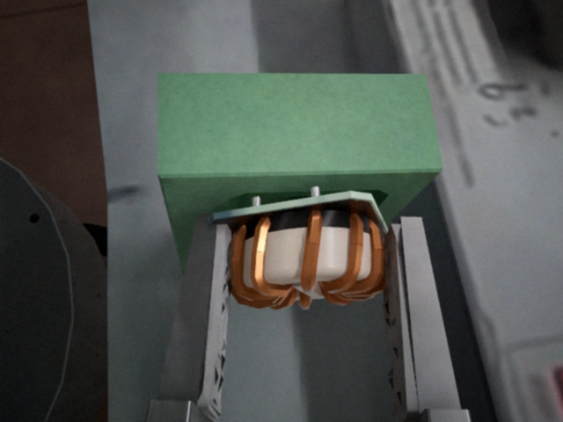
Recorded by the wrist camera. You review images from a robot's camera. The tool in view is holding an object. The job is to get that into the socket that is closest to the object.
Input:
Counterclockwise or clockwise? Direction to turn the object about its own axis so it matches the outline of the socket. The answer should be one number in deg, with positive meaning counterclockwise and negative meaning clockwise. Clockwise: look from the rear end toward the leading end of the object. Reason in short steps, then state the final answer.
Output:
Across its leading end, its midline runs from [272, 215] to [333, 205]
Matched to the socket, that would run from [270, 210] to [333, 209]
So it's rolled about 25° counterclockwise
Final answer: -25
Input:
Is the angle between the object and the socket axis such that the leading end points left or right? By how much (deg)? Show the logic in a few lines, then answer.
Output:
Leading end at [302, 210]
20 mm back along its center line: [308, 295]
If it were straight, that would be at [309, 295]
The difference has a component of 1.4 px left
At about 4.51 px/mm, that's 1.4 / 4.51 = 0.3 mm
Its rear end leans asin(0.3 / 20) = 1° that way, so its leading end points right
Final answer: 1° right
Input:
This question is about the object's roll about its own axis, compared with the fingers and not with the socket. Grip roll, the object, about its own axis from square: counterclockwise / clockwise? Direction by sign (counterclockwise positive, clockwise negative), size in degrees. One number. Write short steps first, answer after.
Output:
Across its leading end, its midline runs from [272, 215] to [333, 205]
Square in the fingers, that would run from [270, 212] to [333, 208]
So it's rolled about 16° counterclockwise
Final answer: 16
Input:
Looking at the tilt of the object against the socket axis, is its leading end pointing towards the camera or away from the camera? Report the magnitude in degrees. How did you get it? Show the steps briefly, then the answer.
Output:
Leading end at [302, 210]
20 mm back along its center line: [308, 295]
If it were straight, that would be at [309, 295]
The difference has a component of 0.0 px towards the camera
At about 0.74 px/mm, that's 0.0 / 0.74 = 0.0 mm
Its rear end leans asin(0.0 / 20) = 0° that way
Final answer: 0°
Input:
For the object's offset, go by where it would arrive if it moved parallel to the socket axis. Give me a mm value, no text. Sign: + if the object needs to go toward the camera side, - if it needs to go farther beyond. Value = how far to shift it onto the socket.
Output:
-12.0
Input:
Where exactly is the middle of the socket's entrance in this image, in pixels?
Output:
[300, 217]
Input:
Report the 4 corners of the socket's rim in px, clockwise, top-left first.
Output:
[229, 193], [393, 189], [353, 235], [225, 240]
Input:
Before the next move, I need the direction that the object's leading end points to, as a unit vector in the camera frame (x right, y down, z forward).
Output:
[-0.06, -0.95, 0.32]
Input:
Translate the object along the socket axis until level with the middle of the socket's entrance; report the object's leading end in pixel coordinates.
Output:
[301, 202]
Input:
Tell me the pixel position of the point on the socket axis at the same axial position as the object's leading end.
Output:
[301, 225]
